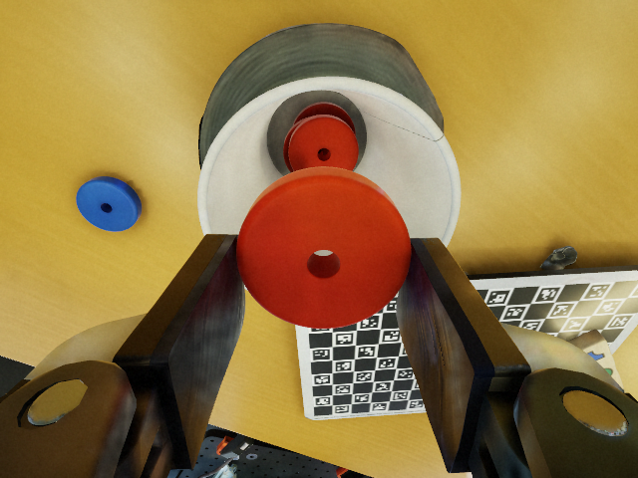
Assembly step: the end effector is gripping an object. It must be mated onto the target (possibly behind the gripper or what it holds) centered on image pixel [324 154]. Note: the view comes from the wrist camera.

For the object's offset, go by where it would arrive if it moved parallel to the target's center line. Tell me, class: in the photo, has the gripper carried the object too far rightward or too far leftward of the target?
It has carried it too far leftward.

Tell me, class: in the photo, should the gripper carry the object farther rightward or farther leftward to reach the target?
It should carry it farther rightward.

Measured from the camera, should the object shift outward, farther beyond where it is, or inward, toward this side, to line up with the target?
Outward

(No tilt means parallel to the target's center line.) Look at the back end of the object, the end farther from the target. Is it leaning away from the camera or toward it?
Toward it

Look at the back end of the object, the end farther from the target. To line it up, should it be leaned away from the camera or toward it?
Away

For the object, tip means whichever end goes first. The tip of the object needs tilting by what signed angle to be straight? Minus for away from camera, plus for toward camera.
+5°
